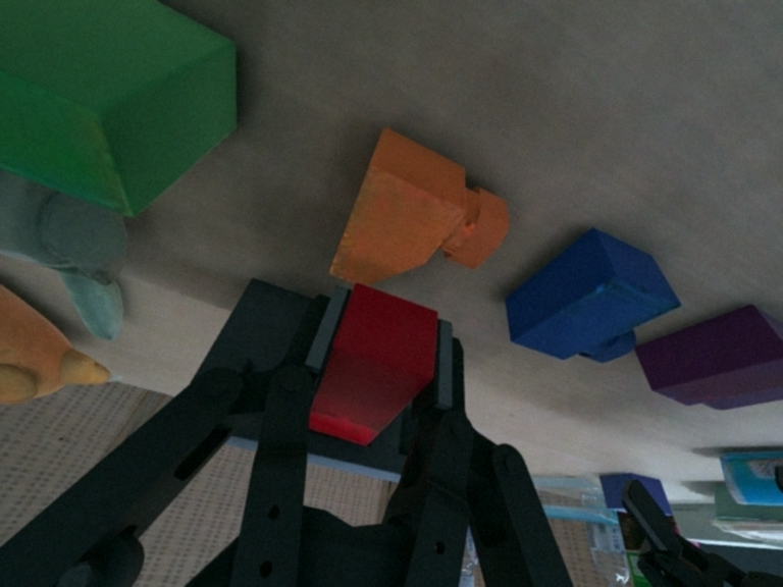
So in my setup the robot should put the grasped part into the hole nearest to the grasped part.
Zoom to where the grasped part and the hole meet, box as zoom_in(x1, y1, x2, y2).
zoom_in(280, 240, 500, 460)
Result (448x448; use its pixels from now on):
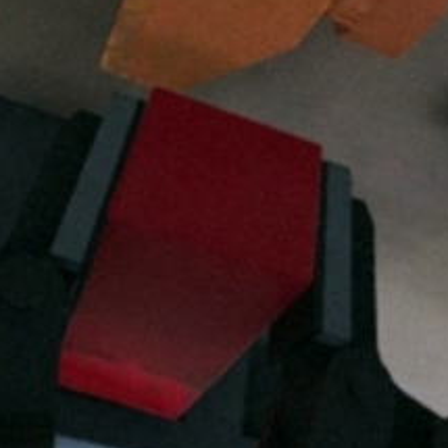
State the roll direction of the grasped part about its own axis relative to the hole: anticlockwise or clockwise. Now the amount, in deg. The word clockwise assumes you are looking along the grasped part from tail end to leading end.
clockwise, 3°
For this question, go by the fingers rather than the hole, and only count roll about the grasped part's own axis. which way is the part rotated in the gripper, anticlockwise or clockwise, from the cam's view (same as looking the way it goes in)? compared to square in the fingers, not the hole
clockwise
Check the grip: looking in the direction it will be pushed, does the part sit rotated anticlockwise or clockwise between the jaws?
It sits rotated clockwise between the jaws.
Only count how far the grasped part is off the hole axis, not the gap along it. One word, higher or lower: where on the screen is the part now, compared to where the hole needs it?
lower
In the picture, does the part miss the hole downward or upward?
It misses downward in the picture.
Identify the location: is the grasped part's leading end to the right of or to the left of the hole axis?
left
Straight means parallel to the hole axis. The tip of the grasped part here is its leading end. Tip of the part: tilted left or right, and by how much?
Right by 4°
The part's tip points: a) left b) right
b
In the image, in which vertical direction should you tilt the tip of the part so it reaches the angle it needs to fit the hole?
Up
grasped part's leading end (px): (129, 347)
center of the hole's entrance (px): (134, 346)
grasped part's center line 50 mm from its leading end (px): (171, 275)
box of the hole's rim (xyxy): [53, 276, 202, 421]
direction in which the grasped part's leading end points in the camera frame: [-0.31, 0.63, 0.71]
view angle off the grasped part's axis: 21°
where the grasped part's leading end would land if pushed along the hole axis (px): (127, 349)
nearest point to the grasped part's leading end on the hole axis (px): (136, 344)
